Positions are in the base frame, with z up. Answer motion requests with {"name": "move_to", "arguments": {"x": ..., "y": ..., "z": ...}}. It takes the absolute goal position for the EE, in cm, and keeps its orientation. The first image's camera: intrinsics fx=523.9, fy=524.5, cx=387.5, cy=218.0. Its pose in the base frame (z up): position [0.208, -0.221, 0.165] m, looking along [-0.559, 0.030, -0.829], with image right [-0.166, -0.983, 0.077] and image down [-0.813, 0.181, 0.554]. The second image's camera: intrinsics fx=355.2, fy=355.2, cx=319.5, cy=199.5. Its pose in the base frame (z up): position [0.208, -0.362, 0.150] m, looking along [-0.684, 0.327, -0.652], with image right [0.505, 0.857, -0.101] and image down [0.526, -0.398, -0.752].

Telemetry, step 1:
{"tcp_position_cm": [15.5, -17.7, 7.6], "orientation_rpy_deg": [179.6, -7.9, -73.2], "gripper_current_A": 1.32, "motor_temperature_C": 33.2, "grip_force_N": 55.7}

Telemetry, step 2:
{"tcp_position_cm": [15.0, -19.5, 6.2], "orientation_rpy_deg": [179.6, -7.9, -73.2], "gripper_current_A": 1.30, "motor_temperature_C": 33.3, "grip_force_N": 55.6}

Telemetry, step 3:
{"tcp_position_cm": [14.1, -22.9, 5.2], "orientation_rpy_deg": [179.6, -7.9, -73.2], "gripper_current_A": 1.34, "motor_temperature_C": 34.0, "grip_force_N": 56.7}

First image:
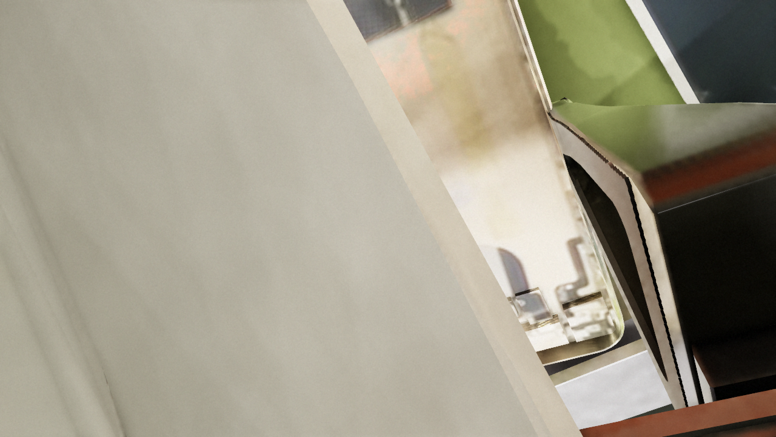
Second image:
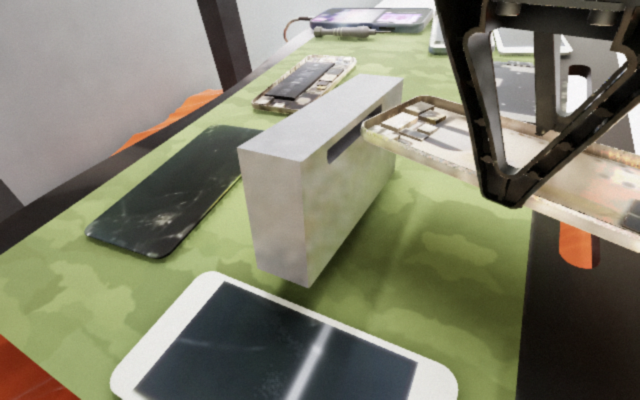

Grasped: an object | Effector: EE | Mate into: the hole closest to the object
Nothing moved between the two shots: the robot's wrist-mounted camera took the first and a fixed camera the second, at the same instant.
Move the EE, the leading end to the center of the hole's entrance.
{"name": "move_to", "arguments": {"x": 15.0, "y": -25.6, "z": 5.5}}
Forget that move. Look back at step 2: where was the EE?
[15.0, -19.5, 6.2]
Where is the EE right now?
[14.1, -22.9, 5.2]
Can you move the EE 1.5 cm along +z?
{"name": "move_to", "arguments": {"x": 14.1, "y": -22.9, "z": 6.7}}
